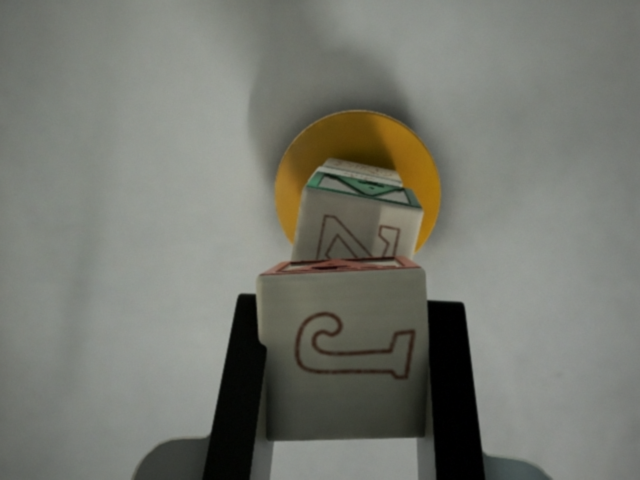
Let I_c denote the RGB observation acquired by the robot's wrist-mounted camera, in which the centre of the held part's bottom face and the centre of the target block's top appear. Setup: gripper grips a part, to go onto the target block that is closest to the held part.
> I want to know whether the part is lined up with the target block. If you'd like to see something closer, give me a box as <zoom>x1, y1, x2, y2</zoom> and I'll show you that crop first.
<zoom>220, 100, 590, 470</zoom>
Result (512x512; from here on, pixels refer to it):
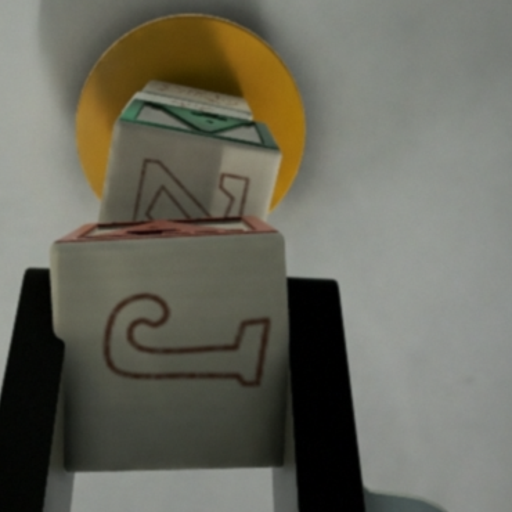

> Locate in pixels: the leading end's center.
(173, 307)

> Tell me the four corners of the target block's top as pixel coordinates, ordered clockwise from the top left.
(113, 117), (284, 150), (246, 309), (87, 277)

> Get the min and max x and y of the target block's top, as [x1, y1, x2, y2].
[87, 117, 284, 309]

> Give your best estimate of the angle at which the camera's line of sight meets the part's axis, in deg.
11.6°

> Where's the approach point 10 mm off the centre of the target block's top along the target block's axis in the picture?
(180, 233)

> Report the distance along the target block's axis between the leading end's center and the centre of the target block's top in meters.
0.0105 m

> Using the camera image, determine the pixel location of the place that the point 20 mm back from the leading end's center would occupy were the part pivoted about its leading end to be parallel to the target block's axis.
(168, 366)

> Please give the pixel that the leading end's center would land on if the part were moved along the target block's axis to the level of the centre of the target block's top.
(176, 283)

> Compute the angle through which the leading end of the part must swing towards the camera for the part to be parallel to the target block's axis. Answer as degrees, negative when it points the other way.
13.1

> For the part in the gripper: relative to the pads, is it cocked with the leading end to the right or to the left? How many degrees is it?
left, 0.4°

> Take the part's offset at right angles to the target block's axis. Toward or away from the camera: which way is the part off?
Away from the camera

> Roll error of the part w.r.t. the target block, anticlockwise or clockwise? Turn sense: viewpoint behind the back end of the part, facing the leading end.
anticlockwise

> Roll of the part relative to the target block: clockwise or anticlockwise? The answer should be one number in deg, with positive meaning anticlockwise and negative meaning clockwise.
14.2
